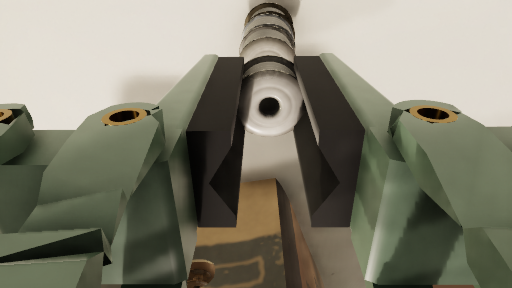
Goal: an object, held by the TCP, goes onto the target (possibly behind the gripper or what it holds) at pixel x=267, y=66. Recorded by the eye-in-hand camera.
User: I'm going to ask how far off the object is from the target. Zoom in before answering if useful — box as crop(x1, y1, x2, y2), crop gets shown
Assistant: crop(190, 0, 340, 150)
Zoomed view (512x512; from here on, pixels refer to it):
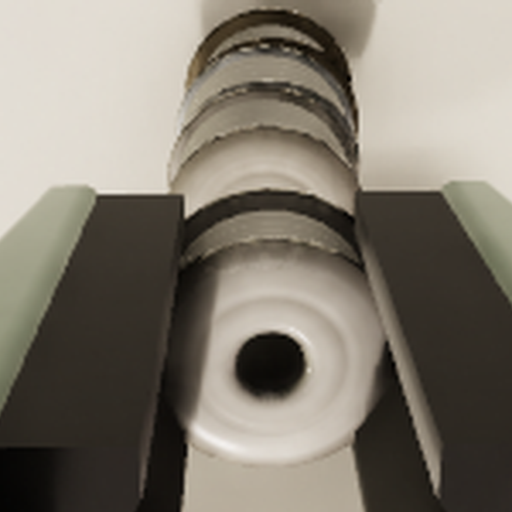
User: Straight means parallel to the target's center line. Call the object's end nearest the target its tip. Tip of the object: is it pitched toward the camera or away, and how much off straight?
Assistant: Away, 4°
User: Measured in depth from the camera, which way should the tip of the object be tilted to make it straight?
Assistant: Toward the camera
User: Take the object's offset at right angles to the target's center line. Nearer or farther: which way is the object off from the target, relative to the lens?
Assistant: Nearer
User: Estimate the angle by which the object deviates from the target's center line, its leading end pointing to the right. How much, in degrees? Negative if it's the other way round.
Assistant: 0
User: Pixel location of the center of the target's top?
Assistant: [264, 227]
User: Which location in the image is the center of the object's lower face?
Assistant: [268, 299]
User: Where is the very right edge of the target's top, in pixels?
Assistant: [367, 222]
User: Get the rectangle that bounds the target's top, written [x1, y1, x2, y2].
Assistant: [162, 129, 365, 314]
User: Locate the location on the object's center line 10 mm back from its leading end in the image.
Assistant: [270, 354]
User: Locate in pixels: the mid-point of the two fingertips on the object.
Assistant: [269, 316]
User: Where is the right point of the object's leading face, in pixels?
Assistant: [389, 293]
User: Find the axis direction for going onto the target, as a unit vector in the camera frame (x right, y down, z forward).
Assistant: [0.01, -0.66, 0.75]
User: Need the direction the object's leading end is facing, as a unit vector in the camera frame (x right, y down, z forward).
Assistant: [0.01, -0.60, 0.80]
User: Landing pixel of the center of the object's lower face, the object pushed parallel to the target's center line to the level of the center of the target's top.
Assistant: [263, 191]
